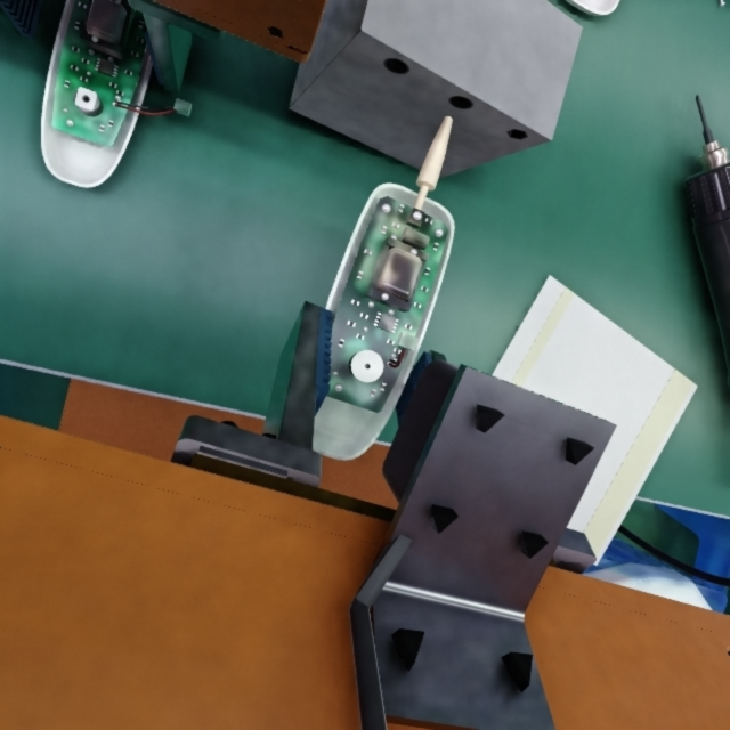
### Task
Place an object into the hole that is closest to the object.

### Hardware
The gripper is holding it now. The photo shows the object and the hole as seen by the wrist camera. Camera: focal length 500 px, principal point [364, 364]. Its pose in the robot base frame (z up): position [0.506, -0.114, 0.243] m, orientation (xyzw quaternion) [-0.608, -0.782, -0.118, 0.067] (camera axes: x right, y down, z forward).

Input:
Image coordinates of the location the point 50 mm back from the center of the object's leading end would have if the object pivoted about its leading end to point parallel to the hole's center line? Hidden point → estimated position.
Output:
[410, 262]
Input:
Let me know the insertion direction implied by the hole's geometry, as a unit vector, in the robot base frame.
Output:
[-1.00, 0.00, 0.00]
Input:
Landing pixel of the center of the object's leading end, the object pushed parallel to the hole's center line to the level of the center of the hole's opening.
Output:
[455, 92]
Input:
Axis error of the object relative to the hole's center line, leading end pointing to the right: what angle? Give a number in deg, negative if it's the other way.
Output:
4
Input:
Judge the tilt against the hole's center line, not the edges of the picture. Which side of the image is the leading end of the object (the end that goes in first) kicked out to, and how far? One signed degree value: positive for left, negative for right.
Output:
-4°
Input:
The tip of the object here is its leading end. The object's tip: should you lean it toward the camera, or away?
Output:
toward
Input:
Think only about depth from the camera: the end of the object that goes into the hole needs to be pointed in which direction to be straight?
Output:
Toward the camera
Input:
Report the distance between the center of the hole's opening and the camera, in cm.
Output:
20.0 cm
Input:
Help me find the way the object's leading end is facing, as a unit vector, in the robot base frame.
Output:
[-0.99, 0.10, -0.06]
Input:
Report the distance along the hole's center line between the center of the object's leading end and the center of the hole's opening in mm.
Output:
9 mm
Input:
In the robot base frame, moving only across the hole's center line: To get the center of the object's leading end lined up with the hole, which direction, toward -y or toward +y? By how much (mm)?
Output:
+y, 4 mm
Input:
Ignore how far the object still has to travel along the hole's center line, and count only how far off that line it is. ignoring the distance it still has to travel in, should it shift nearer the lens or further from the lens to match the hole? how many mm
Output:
further from the lens, 6 mm
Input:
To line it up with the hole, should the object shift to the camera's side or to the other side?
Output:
the other side
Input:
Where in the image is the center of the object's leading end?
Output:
[448, 118]
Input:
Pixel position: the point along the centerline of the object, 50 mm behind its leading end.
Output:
[400, 256]
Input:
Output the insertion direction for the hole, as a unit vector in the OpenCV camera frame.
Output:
[0.25, -0.97, -0.04]
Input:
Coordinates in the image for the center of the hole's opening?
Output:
[461, 102]
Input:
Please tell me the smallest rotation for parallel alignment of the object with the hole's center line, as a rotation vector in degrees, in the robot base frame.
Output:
[0, 3, 6]
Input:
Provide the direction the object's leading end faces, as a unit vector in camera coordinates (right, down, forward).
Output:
[0.33, -0.94, 0.04]
